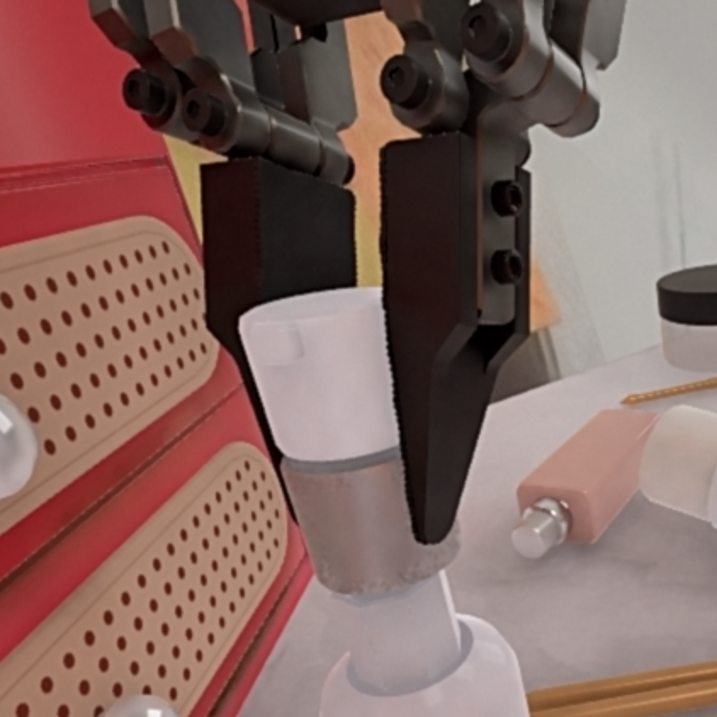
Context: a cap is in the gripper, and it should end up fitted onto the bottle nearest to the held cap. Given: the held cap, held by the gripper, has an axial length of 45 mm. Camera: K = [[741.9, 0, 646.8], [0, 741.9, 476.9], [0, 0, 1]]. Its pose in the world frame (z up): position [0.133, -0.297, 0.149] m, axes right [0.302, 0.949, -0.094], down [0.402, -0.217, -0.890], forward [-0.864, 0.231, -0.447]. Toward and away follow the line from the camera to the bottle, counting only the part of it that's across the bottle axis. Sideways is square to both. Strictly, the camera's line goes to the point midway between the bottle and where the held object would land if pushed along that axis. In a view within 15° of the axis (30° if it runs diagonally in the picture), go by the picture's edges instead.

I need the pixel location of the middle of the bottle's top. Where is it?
(386, 573)

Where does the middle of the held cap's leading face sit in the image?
(392, 558)

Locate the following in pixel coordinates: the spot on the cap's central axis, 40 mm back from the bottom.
(330, 333)

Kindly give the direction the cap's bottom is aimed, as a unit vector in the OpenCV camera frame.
[0.10, 0.91, 0.41]

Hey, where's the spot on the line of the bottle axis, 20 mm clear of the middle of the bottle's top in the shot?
(357, 476)

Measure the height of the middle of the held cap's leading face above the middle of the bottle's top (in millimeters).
4.9 mm

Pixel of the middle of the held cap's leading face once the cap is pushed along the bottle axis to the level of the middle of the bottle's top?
(399, 581)

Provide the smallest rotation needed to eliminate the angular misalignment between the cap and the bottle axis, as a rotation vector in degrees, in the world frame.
[1, 3, 0]

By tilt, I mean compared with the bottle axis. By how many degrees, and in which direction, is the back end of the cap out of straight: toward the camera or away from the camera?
2°, away from the camera

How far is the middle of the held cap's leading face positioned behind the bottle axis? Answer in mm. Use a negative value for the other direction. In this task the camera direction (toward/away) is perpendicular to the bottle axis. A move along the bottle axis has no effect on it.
-4.0

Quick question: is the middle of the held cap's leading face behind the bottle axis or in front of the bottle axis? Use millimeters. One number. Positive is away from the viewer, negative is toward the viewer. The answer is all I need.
-4.0

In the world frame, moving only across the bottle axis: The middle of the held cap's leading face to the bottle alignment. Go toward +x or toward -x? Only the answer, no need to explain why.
-x

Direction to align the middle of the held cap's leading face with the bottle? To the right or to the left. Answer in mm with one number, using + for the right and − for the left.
-1.7

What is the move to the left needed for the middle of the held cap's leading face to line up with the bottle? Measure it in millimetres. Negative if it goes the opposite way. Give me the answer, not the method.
1.7

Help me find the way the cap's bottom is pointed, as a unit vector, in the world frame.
[0.04, -0.01, -1.00]

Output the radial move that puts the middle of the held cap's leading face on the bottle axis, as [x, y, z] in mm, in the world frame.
[-3.7, -2.2, 0.0]
